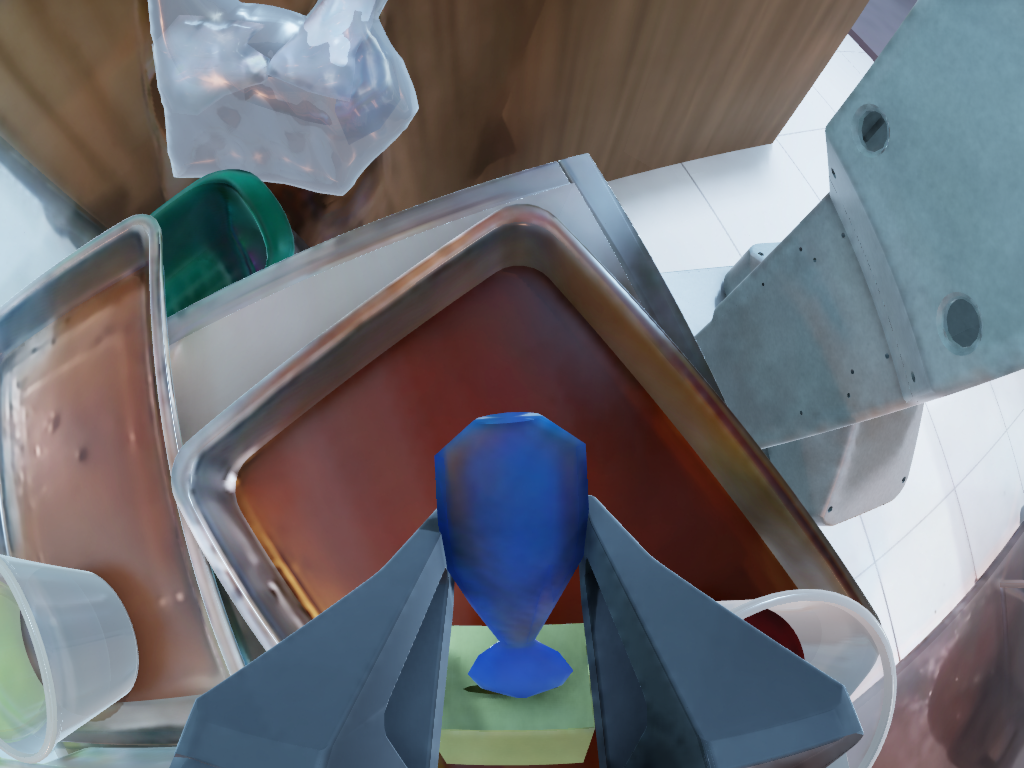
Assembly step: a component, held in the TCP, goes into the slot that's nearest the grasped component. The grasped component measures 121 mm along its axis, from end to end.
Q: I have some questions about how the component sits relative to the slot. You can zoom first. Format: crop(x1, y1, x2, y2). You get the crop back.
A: crop(430, 468, 730, 768)
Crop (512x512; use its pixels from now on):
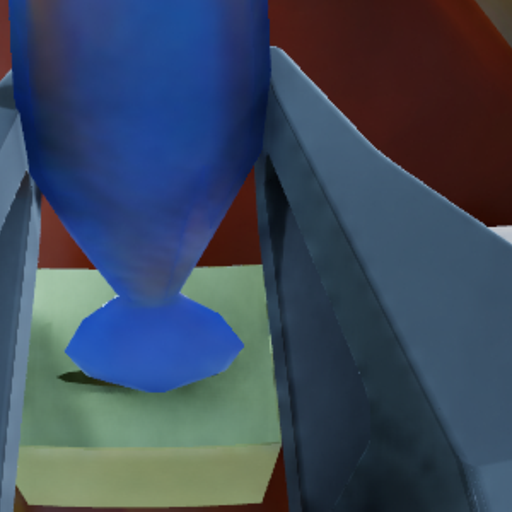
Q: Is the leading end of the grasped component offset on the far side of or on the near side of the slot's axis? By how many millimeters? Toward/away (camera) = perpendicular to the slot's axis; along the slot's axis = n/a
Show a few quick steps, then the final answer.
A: Leading end at [156, 386], slot at [140, 375]
Gap along the axis ≈ 1.0 mm
Pushed straight in, it lands at [156, 387]
Its miss has a component of 13.4 px to the near side
Scale that way ≈ 4.16 px/mm
Offset = 13.4 / 4.16 = 3.2 mm
So: Near side, 3.2 mm
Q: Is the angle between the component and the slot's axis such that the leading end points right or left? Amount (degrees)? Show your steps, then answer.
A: Leading end at [156, 386]
50 mm back along its center line: [151, 278]
If it were straight, that would be at [149, 271]
The difference has a component of 2.1 px right
At about 6.3 px/mm, that's 2.1 / 6.3 = 0.3 mm
Its tail end leans asin(0.3 / 50) = 0° that way
So: 0 degrees
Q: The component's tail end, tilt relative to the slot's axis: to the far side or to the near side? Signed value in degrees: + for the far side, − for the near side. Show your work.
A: If it were straight, the component would be seen about 22° from end-on
It's seen about 21° from end-on
Its tail end leans 22 - 21 = 1° to the near side, so its leading end points to the far side
So: -1
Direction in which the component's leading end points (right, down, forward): [0.03, 0.84, 0.54]
